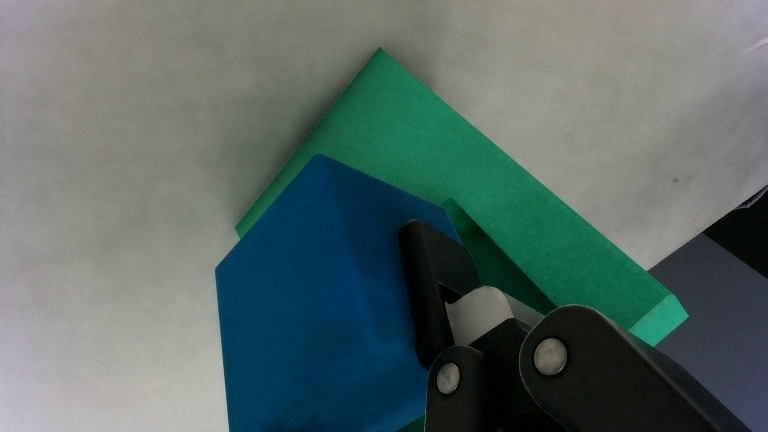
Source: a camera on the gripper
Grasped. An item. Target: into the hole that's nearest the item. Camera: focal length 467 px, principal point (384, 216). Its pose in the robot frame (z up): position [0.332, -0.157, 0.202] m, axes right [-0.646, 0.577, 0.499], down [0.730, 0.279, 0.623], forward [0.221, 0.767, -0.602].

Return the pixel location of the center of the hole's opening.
(440, 309)
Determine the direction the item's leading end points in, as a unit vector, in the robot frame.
[-0.11, 0.99, 0.11]
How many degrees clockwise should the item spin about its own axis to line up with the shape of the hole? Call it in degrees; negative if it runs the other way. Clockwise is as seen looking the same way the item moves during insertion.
-12
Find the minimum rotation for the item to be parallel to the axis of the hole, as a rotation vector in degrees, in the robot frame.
[-6, 0, -7]
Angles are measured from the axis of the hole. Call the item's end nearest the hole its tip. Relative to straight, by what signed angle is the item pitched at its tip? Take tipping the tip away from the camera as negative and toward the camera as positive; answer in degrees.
+9°
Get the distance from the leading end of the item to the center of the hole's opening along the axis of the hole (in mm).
8.4 mm
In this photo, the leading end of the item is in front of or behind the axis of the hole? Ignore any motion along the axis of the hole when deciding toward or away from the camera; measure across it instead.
behind
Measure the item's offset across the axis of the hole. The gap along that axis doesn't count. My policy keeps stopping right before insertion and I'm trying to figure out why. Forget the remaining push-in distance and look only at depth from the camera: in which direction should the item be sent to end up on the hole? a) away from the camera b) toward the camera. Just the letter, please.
b
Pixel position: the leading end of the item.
(416, 319)
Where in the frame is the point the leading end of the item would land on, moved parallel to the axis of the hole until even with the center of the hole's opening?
(430, 322)
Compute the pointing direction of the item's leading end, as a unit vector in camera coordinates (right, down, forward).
[0.70, 0.26, 0.67]
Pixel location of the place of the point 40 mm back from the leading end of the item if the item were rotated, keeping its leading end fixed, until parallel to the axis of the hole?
(326, 301)
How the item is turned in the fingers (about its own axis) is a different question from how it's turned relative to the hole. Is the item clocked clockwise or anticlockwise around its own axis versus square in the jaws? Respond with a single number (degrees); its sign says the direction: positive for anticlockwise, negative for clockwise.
-1
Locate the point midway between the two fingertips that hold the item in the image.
(365, 290)
